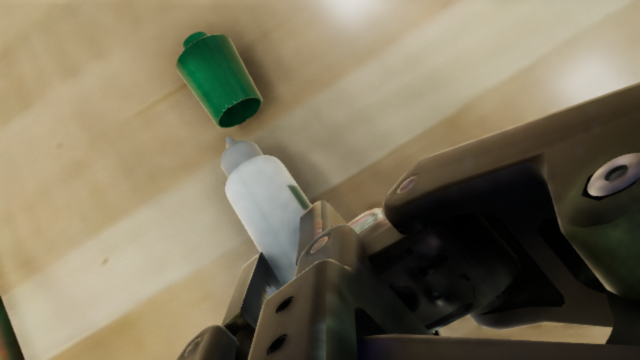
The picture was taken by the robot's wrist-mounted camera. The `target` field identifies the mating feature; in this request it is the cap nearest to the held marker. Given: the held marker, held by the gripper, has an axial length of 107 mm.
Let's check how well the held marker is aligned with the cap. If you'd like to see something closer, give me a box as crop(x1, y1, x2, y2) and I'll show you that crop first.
crop(130, 30, 380, 280)
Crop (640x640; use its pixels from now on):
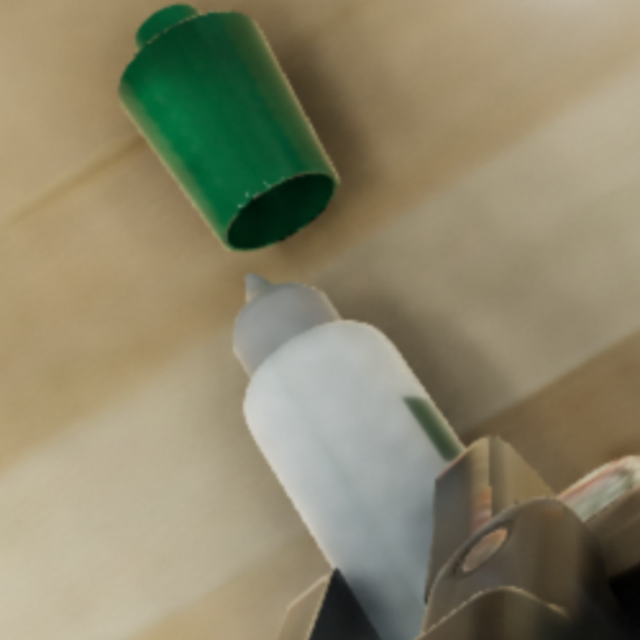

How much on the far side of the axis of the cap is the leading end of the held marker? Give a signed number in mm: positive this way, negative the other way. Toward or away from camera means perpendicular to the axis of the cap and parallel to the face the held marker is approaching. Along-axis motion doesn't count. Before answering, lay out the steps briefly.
Leading end at [249, 276], cap at [281, 212]
Gap along the axis ≈ 4.6 mm
Pushed straight in, it lands at [230, 243]
Its miss has a component of 1.0 px farther from the camera
Scale that way ≈ 3.66 px/mm
Offset = 1.0 / 3.66 = 0.3 mm
Answer: 0.3

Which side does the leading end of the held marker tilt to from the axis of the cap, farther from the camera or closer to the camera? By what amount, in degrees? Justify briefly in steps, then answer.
If it were straight, the held marker would be seen about 68° from end-on
It's seen about 54° from end-on
Its rear end leans 68 - 54 = 14° closer to the camera, so its leading end points farther from the camera
Answer: Farther, 14°
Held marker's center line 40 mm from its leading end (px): [428, 553]
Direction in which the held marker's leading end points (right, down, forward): [-0.52, -0.72, 0.47]
